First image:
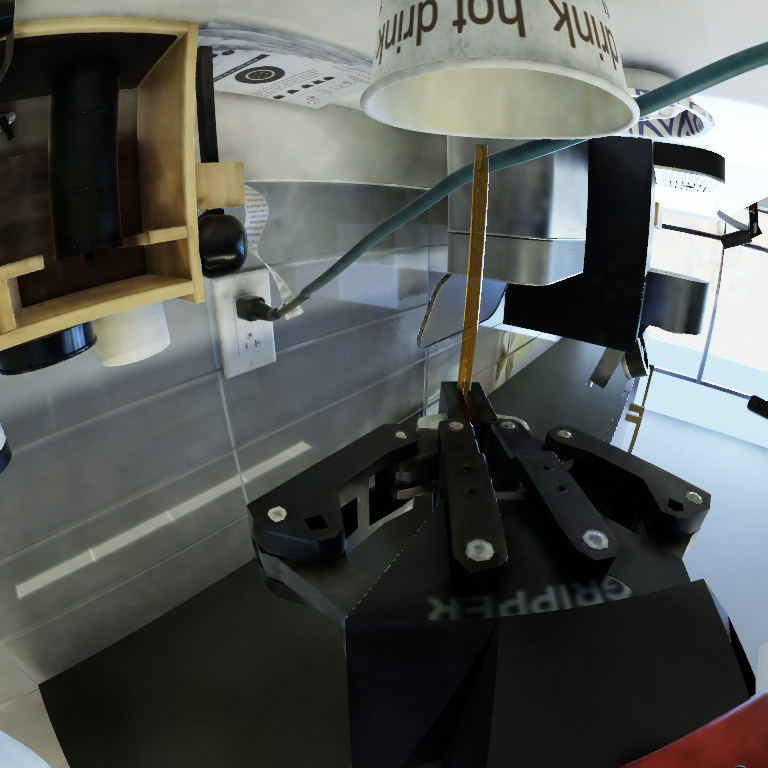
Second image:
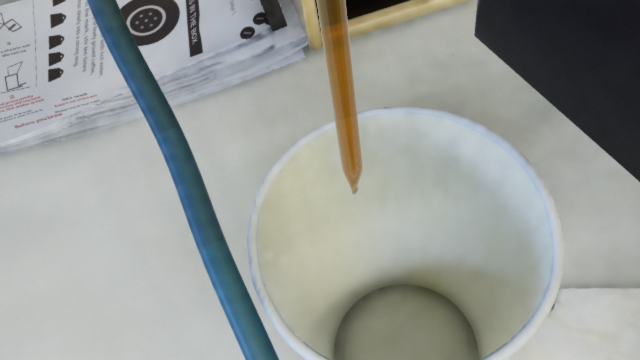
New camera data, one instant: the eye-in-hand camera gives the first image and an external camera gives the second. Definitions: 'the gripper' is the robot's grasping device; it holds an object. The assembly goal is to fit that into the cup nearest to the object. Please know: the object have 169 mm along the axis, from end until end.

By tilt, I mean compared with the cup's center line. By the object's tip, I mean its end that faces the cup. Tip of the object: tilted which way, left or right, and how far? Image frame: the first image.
2° to the right
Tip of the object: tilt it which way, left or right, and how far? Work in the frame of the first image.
2° to the left
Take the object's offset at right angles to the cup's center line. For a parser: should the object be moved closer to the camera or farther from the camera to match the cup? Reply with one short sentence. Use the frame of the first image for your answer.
It should be moved closer to the camera.
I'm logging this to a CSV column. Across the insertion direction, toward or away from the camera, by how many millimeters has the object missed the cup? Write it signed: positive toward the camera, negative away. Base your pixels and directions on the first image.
-12.3
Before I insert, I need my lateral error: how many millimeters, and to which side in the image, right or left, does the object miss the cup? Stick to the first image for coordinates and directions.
6.2 mm, left
